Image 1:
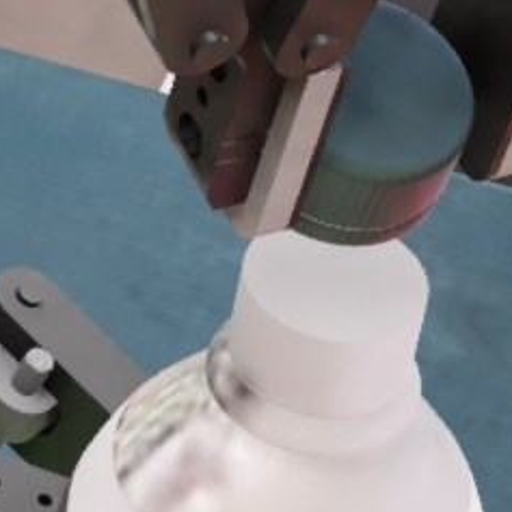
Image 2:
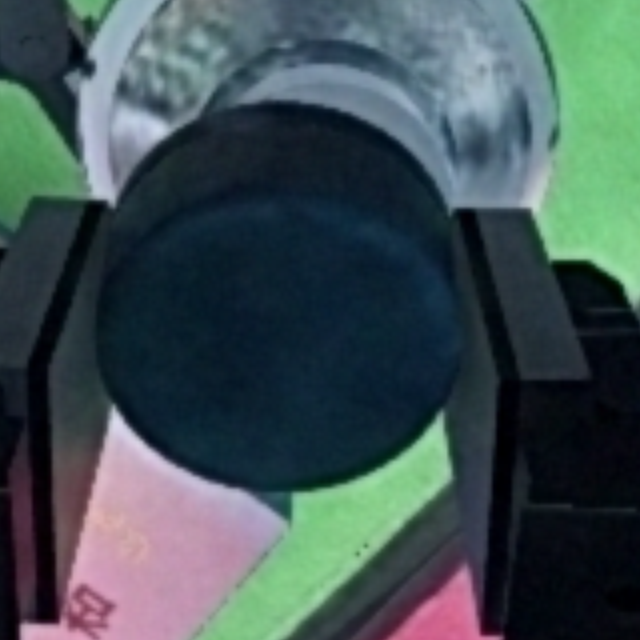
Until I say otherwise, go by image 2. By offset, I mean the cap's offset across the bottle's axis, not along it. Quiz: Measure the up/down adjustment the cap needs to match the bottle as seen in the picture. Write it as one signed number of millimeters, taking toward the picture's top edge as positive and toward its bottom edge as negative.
-1 mm
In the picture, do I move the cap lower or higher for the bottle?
Move it lower in the picture.
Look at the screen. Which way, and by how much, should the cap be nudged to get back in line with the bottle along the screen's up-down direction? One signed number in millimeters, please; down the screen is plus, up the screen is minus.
+1 mm
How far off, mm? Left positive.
5 mm
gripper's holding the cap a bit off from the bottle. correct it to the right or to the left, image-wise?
to the right
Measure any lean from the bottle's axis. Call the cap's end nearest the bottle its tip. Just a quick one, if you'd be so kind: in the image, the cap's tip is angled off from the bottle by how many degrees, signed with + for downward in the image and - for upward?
-18°
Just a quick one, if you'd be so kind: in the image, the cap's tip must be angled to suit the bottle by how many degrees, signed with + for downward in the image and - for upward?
+18°
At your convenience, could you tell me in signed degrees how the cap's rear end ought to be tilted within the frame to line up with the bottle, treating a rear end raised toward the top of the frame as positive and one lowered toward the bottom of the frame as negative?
+18°
